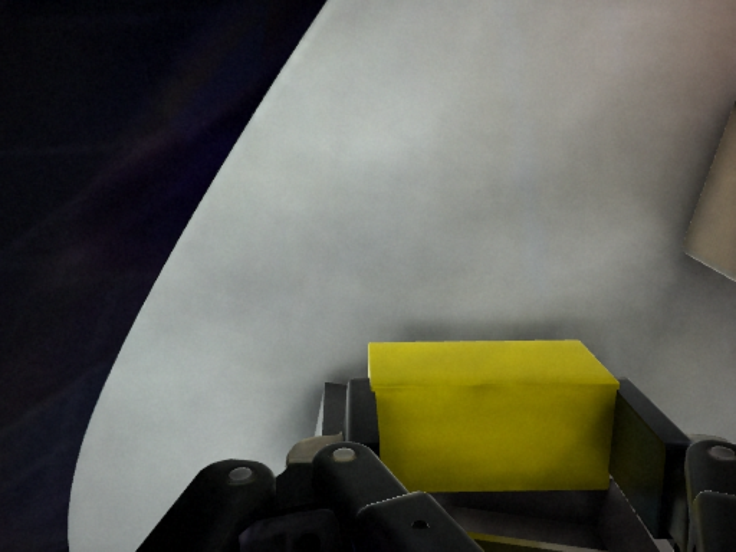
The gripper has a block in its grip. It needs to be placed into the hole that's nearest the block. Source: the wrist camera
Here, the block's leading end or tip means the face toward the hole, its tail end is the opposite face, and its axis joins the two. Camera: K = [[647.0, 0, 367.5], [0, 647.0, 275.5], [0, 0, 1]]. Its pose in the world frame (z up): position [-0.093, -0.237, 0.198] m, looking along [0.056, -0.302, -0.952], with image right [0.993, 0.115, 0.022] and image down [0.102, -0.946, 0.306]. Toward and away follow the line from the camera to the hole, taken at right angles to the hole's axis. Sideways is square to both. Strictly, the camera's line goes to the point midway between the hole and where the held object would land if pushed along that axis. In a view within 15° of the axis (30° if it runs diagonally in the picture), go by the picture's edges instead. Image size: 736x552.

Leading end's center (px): (479, 461)
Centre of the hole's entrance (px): (525, 499)
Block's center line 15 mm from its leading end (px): (481, 410)
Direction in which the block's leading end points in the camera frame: [0.00, 0.97, 0.26]
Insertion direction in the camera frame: [-0.19, 0.94, 0.30]
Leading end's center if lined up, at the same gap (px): (532, 476)
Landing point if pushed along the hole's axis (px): (473, 483)
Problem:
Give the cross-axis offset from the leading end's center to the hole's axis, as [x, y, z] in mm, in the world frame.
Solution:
[13.9, -1.1, 3.3]
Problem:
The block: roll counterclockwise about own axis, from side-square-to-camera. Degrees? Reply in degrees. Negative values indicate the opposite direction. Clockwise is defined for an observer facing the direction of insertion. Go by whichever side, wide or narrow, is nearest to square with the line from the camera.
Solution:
12
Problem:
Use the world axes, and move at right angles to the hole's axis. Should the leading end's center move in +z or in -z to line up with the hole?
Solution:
+z
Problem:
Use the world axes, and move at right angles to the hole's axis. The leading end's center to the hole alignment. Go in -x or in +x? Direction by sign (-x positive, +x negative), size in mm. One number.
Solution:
-13.9
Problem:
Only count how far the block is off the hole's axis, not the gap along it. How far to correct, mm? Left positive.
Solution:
-14.2 mm
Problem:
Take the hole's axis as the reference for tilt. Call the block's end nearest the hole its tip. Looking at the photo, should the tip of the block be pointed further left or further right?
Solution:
It should be pointed further left.
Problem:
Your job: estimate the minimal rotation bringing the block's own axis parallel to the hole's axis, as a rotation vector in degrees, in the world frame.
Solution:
[3, 0, -11]
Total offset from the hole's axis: 14.3 mm
